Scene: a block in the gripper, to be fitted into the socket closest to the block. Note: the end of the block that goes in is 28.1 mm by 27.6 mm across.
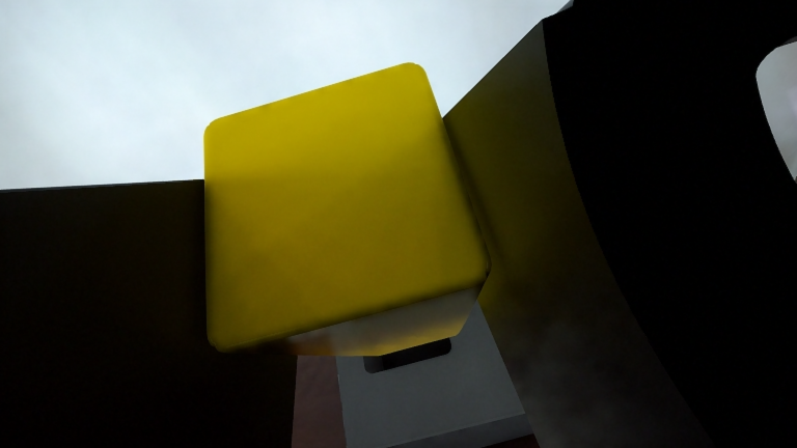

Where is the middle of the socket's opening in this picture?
(399, 318)
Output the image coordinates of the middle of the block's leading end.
(406, 300)
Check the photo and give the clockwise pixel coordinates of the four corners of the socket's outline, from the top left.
(352, 289), (430, 268), (453, 352), (365, 375)
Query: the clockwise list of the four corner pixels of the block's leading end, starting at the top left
(355, 270), (436, 248), (462, 334), (373, 357)
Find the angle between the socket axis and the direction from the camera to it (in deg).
18
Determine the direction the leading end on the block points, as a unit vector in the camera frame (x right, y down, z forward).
[0.12, 0.35, 0.93]
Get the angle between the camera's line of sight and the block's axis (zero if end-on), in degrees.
11
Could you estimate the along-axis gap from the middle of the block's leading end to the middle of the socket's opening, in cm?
2.61
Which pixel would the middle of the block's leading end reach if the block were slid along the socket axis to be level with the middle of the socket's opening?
(418, 320)
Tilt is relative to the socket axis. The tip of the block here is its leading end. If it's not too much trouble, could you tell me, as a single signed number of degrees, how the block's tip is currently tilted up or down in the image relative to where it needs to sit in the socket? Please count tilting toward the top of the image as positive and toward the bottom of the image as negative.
+8°
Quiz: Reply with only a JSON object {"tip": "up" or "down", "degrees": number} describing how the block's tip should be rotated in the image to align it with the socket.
{"tip": "down", "degrees": 8}
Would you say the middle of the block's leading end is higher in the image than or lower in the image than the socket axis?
Lower
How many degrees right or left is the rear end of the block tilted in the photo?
4° right.
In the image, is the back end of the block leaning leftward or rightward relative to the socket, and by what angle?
Rightward, 4°
